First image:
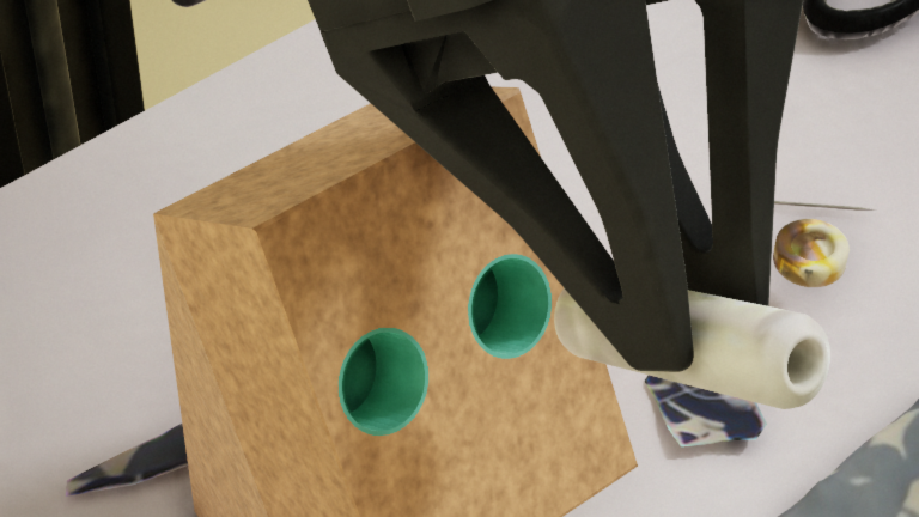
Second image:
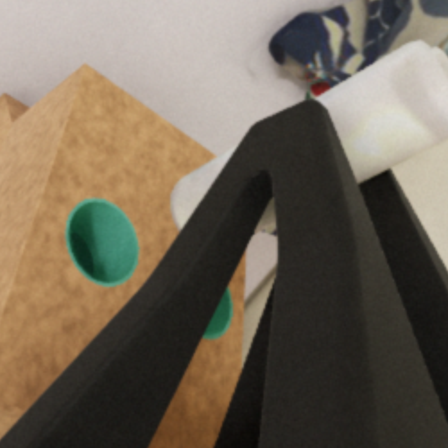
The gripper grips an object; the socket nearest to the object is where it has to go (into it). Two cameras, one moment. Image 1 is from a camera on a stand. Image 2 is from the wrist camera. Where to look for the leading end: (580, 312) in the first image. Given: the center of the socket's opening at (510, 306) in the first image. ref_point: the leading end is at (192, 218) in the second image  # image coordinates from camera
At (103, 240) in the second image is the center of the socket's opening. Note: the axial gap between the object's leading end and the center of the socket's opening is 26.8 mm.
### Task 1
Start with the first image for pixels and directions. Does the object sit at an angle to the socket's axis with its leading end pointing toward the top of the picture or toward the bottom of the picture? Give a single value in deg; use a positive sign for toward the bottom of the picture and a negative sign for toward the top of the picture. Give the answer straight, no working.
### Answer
-2.1
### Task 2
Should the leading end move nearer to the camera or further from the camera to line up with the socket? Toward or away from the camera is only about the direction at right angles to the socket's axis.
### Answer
Further
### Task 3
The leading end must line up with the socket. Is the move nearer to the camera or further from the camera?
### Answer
Further
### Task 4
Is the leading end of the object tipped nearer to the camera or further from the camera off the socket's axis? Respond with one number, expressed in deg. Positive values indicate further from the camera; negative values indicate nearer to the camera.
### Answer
-0.7
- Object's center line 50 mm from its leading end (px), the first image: (770, 356)
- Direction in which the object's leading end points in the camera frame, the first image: [-0.59, -0.13, 0.80]
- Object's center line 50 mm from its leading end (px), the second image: (408, 101)
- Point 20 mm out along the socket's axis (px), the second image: (161, 209)
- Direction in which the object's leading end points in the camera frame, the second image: [-0.71, 0.49, 0.51]
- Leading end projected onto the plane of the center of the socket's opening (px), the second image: (111, 259)
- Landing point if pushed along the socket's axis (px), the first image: (494, 297)
